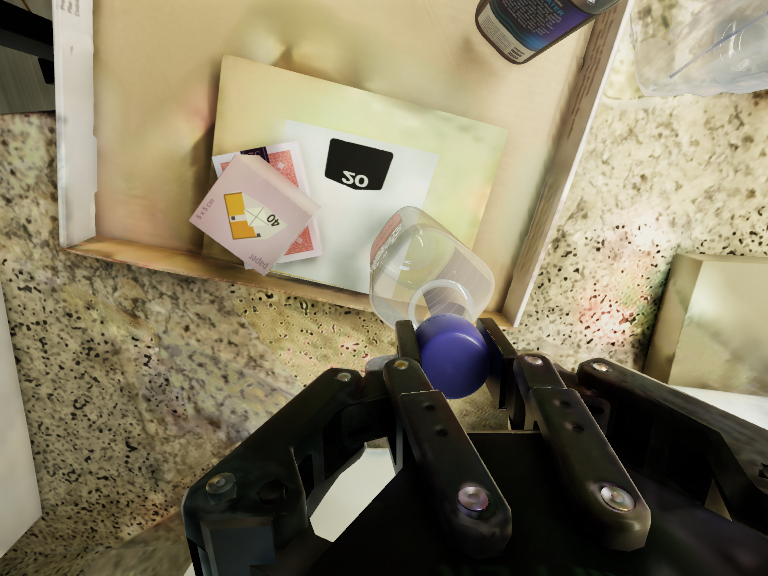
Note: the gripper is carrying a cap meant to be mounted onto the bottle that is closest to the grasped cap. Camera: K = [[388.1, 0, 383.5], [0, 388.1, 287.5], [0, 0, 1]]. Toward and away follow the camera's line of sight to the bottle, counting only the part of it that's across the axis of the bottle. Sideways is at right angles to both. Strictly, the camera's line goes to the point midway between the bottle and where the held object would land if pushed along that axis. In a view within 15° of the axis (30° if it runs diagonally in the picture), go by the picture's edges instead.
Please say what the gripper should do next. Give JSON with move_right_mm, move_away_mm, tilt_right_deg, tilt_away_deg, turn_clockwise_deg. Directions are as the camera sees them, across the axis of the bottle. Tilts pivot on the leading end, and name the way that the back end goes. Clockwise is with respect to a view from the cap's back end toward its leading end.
{"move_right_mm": 4.5, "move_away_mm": -1.9, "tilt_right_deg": 0, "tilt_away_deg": 2, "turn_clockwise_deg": 0}
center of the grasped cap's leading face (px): x=444, y=344
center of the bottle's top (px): x=447, y=326
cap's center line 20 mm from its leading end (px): x=453, y=365
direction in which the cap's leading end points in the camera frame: [-0.01, -0.27, 0.96]
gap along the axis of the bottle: 11.2 mm
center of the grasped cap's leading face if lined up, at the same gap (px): x=452, y=336
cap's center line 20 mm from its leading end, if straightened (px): x=453, y=367
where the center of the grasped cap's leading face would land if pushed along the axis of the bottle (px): x=440, y=333
